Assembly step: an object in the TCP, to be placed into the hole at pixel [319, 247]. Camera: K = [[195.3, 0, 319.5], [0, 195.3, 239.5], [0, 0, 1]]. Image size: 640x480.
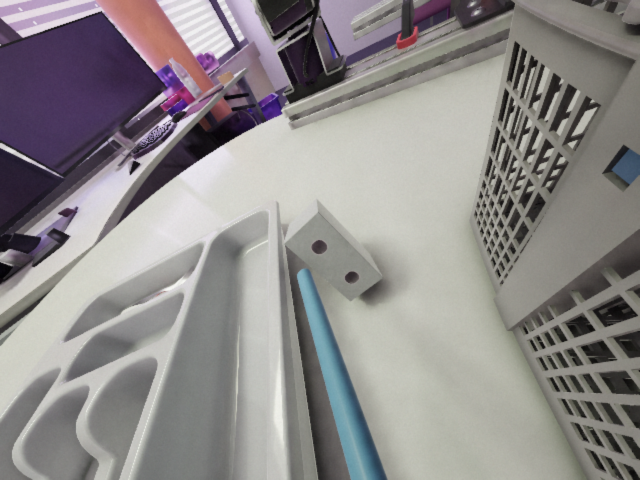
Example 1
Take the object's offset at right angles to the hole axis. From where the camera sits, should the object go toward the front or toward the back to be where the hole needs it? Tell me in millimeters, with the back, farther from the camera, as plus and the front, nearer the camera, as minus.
-8.5 mm
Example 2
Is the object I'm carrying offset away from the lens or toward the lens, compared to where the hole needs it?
It's offset away from the lens.
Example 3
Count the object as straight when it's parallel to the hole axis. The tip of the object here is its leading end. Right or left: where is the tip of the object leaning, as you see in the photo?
left
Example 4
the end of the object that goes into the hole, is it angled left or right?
left
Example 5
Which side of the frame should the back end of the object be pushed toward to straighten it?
Left
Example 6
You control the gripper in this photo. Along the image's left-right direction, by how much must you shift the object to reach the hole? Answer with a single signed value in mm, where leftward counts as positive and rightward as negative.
-8.9 mm
